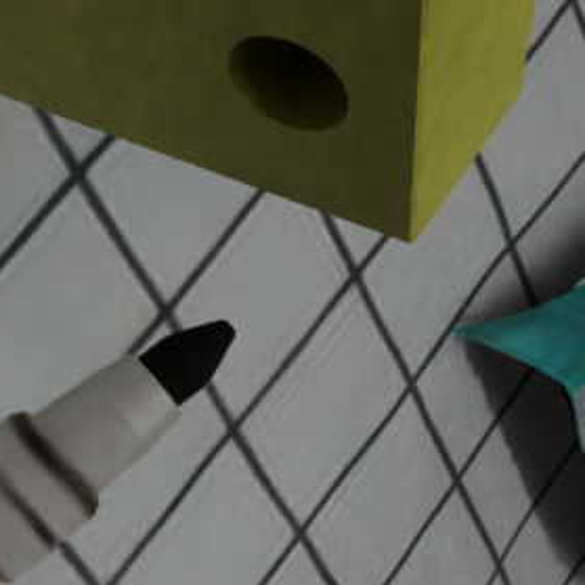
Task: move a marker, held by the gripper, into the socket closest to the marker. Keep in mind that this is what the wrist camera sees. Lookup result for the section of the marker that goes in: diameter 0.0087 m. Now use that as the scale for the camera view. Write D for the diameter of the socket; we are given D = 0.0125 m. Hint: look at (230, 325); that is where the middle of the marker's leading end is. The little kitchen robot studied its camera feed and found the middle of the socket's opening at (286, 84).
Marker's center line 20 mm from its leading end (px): (45, 469)
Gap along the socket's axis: 27.0 mm
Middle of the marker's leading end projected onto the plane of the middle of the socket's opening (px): (396, 100)
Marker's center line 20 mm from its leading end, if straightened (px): (96, 508)
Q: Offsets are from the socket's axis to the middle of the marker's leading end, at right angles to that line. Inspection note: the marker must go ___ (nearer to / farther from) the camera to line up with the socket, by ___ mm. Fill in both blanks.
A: Farther from, 6.5 mm
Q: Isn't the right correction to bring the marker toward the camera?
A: No
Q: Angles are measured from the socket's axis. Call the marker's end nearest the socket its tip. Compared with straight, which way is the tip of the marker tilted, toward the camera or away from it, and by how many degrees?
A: Toward the camera, 16.6°
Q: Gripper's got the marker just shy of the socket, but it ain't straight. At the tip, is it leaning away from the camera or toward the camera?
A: Toward
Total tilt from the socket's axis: 22.2 degrees
